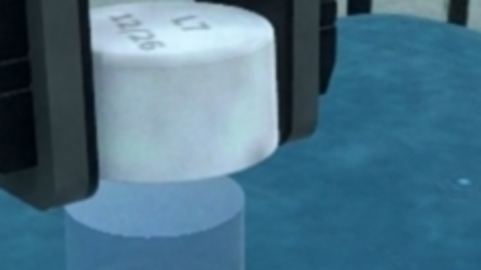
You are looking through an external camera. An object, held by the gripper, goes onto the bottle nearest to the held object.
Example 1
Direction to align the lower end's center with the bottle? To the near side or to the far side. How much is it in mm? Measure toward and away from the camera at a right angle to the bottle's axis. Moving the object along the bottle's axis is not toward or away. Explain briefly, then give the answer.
Lower end at (166, 143), bottle at (154, 197)
Gap along the axis ≈ 8.2 mm
Pushed straight on, it lands at (166, 195)
Its miss has a component of 0.9 px to the far side
Scale that way ≈ 2.89 px/mm
Offset = 0.9 / 2.89 = 0.3 mm
So: Near side, 0.3 mm

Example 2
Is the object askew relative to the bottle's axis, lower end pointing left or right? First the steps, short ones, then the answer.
Lower end at (166, 143)
10 mm back along its center line: (163, 76)
If it were straight, that would be at (165, 78)
The difference has a component of 2.1 px left
At about 7.17 px/mm, that's 2.1 / 7.17 = 0.3 mm
Its rear end leans asin(0.3 / 10) = 2° that way, so its lower end points right
So: Right

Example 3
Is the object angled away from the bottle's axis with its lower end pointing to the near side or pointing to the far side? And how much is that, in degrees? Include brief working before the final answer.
If it were straight, the object would be seen about 67° from end-on
It's seen about 71° from end-on
Its rear end leans 71 - 67 = 4° to the far side, so its lower end points to the near side
So: Near side, 4°
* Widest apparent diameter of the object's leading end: 227 px
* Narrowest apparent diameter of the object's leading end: 75 px
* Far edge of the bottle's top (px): (154, 161)
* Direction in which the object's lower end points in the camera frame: [0.00, 0.95, 0.32]
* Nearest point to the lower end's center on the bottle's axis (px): (153, 144)
